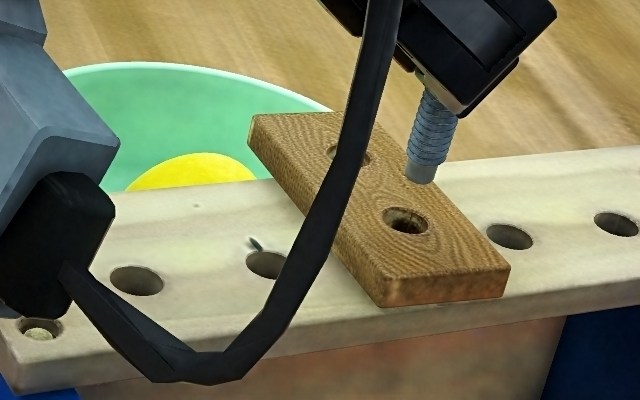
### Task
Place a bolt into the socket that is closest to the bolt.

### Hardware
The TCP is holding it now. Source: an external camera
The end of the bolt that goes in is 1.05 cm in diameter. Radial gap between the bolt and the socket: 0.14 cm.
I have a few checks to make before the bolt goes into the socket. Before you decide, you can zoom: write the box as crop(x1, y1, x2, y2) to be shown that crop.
crop(280, 70, 530, 320)
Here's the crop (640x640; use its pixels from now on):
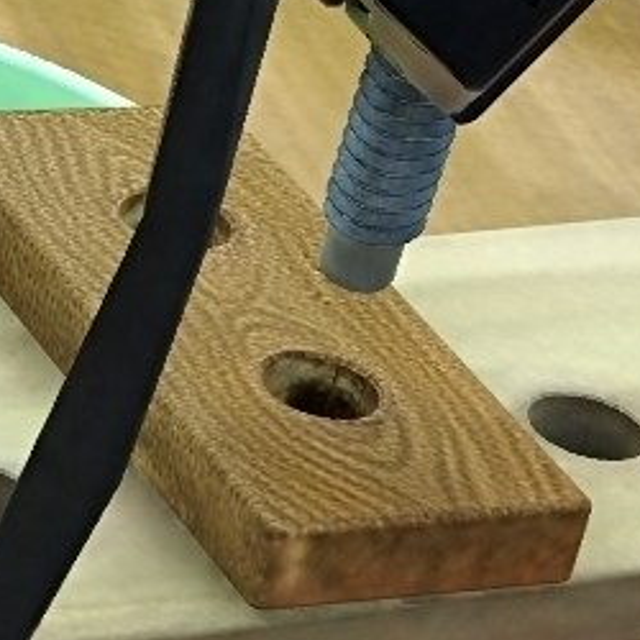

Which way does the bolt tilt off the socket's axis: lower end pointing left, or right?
Left

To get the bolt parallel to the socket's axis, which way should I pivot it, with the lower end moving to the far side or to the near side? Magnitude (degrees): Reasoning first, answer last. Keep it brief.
Lower end at (355, 269)
20 mm back along its center line: (401, 125)
If it were straight, that would be at (399, 105)
The difference has a component of 15.6 px to the near side
At about 4.11 px/mm, that's 15.6 / 4.11 = 3.8 mm
Its top leans asin(3.8 / 20) = 11° that way, so its lower end points to the far side
Final answer: Near side, 11°

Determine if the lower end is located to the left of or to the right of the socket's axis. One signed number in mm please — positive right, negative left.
0.4

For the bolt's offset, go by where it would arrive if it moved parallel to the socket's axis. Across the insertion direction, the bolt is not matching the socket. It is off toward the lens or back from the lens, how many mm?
Toward the lens, 1.7 mm.

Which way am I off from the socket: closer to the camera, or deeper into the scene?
Closer to the camera.

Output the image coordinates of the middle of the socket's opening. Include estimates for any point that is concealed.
(321, 384)

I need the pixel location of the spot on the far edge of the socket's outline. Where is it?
(328, 356)

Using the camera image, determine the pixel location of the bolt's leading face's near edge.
(349, 293)

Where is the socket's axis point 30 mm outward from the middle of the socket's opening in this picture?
(385, 144)

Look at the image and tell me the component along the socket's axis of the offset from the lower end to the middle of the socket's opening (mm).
15.5 mm

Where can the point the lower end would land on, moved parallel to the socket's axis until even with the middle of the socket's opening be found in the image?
(322, 392)

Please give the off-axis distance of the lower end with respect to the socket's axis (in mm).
1.7 mm
